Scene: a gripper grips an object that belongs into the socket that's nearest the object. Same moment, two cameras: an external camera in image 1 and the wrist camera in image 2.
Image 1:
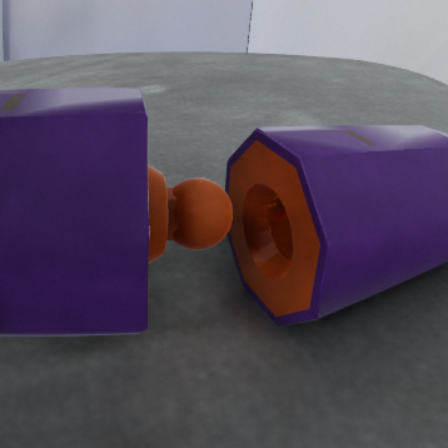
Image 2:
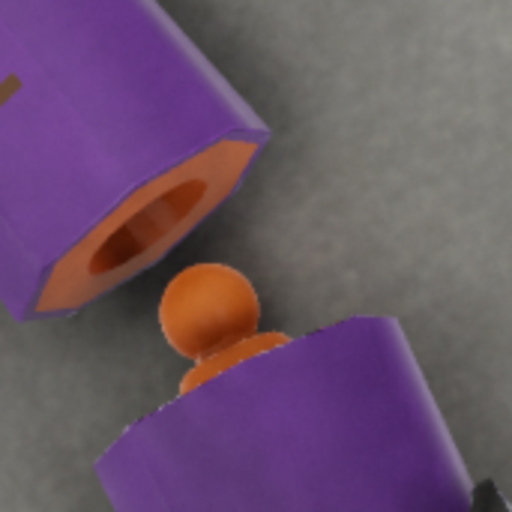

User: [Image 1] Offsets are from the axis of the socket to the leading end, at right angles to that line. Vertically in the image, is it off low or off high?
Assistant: High
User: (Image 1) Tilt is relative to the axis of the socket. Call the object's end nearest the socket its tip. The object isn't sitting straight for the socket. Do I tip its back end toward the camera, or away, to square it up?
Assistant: Toward
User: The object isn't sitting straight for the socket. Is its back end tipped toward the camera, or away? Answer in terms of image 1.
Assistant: Away
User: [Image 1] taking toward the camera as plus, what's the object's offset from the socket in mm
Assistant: +6.0 mm
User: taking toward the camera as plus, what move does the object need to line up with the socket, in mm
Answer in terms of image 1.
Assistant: -6.0 mm
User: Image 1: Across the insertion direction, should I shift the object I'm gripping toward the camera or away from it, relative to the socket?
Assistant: I should shift it away from the camera.
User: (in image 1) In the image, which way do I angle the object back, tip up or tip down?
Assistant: Tip up
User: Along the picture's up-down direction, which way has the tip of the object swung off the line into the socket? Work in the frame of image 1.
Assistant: Downward
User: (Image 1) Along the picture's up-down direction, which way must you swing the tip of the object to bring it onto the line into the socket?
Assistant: Upward
